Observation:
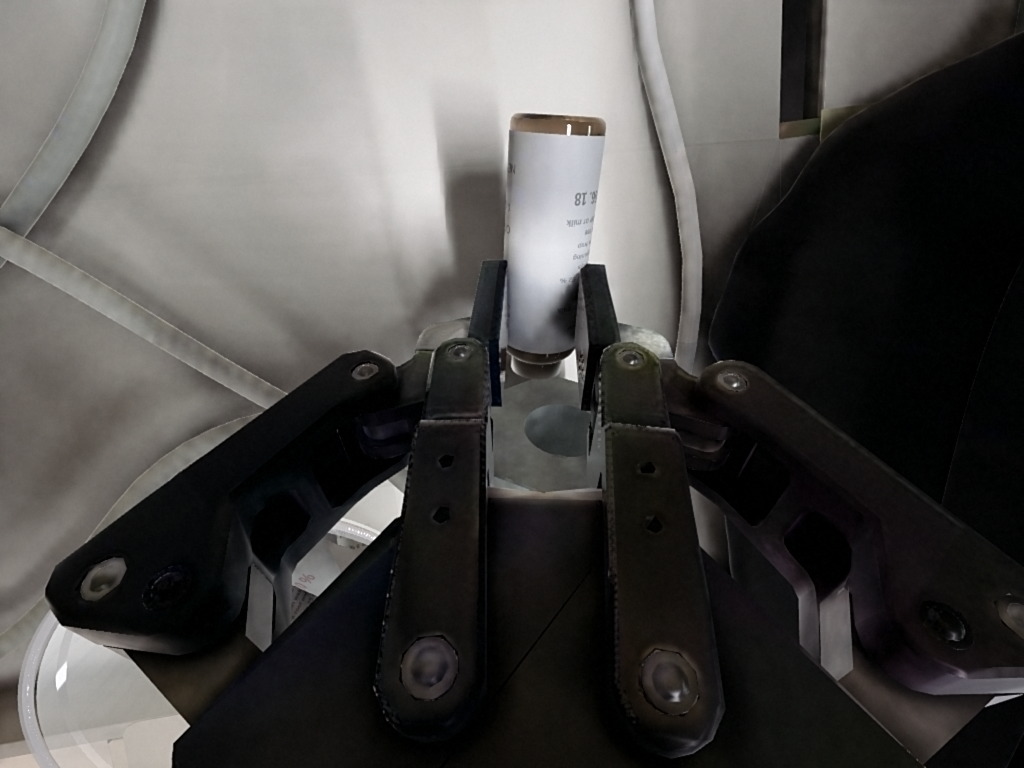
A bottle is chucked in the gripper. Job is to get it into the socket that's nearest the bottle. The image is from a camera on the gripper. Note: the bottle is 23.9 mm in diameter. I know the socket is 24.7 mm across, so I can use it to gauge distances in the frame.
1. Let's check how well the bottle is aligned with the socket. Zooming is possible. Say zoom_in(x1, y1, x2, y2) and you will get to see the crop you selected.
zoom_in(300, 10, 900, 610)
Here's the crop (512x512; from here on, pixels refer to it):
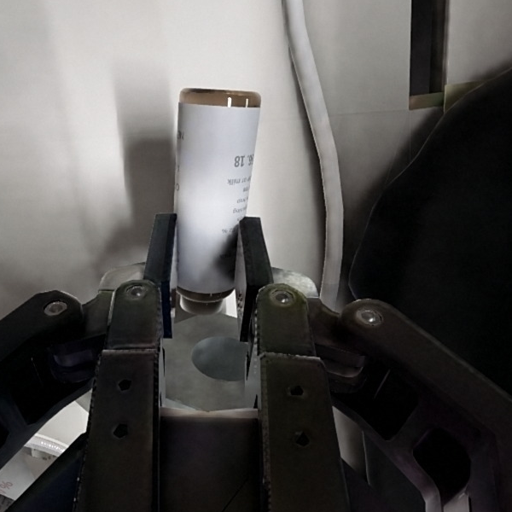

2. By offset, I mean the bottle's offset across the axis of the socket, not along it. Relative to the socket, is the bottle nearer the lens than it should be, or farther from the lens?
Farther

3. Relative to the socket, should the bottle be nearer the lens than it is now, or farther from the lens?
Nearer

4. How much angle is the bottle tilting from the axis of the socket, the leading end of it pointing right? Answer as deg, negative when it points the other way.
+1

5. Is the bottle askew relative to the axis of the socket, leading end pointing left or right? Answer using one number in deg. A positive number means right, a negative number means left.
+1

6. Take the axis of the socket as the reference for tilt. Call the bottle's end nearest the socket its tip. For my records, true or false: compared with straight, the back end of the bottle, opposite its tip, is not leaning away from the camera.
False

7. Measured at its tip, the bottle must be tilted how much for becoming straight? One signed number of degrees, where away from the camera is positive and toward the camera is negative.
+4°

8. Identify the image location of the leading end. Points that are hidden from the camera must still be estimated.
(201, 304)

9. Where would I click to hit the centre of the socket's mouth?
(224, 357)

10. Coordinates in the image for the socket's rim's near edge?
(223, 381)

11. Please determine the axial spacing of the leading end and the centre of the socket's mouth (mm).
11.8

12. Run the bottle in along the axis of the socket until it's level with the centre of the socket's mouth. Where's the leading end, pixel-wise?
(198, 329)
